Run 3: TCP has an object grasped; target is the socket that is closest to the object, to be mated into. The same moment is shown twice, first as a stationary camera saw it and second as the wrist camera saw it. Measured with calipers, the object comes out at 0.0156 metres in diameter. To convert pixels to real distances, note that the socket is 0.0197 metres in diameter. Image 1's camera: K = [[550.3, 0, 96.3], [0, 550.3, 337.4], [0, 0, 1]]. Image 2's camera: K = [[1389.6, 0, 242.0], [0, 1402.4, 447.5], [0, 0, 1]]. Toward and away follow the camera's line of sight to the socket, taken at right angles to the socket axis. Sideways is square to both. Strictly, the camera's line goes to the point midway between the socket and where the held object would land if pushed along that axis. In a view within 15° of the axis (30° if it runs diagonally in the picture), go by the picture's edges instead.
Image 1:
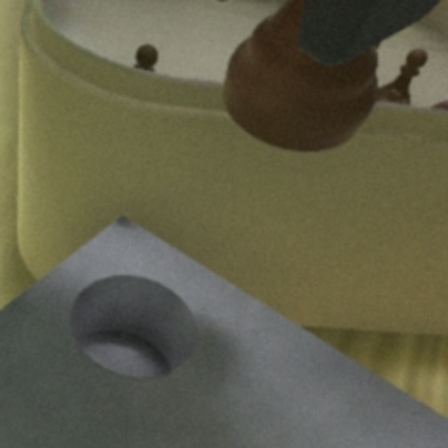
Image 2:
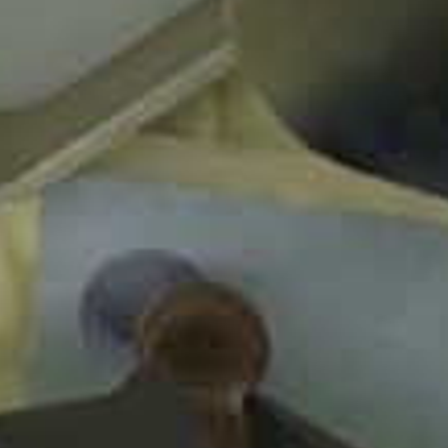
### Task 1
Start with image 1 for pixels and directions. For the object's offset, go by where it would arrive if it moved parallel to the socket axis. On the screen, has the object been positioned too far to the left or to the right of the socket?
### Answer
It has been positioned too far to the right.
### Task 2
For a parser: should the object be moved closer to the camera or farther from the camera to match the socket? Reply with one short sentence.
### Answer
It should be moved closer to the camera.
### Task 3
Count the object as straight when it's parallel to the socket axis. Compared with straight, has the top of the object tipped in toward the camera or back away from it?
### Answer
It has tipped 8 degrees in toward the camera.
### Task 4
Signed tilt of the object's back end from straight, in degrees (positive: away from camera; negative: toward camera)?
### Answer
-8°
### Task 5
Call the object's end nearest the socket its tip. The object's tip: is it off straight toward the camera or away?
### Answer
Away, by 8°.
